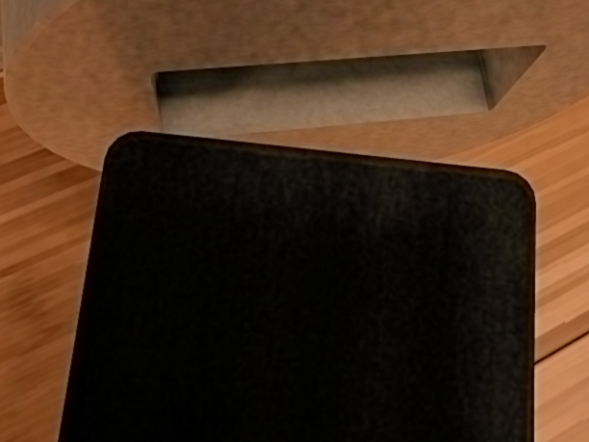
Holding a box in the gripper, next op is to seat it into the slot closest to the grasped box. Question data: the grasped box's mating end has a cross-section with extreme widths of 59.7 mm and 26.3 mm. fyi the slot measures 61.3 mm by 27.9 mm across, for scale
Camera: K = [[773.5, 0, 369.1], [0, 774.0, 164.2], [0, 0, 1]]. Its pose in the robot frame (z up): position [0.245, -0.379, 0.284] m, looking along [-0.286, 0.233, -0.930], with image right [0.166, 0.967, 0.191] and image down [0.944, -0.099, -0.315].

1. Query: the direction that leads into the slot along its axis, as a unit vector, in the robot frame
[-1.00, 0.00, 0.00]

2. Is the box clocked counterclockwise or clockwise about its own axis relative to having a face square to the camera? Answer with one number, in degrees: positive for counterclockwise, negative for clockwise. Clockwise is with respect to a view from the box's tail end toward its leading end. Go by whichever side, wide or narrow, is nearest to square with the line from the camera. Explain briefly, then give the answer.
Across its leading end, its midline runs from [133, 151] to [501, 185]
Square to the camera, that would run from [134, 152] to [502, 184]
So it's rolled about 2° clockwise
So: -2

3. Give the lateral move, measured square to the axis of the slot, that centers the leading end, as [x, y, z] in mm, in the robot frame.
[0.0, 6.9, -4.2]

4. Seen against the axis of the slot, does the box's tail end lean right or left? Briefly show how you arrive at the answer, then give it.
Leading end at [321, 168]
30 mm back along its center line: [303, 370]
If it were straight, that would be at [352, 367]
The difference has a component of 48.6 px left
At about 7.02 px/mm, that's 48.6 / 7.02 = 6.9 mm
Its tail end leans asin(6.9 / 30) = 13° that way, so its leading end points right
So: left

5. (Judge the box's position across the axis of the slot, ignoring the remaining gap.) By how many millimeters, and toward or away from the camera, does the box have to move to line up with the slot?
5.5 mm away from the camera.

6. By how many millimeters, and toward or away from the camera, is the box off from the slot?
5.5 mm toward the camera.

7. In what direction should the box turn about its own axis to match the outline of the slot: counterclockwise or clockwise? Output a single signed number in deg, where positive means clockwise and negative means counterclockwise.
5

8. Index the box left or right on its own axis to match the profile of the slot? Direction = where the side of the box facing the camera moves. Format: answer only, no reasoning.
right

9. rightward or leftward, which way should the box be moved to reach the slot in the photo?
rightward

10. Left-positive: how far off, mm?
5.9 mm

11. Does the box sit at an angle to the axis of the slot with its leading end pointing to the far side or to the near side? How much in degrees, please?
1 deg to the near side

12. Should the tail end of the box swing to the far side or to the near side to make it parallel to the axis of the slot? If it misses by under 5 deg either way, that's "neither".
neither
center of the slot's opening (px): [346, 95]
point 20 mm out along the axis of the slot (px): [366, 211]
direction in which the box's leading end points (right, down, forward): [0.07, -0.96, 0.27]
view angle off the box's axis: 75 deg
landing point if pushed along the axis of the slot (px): [308, 87]
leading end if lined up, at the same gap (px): [359, 172]
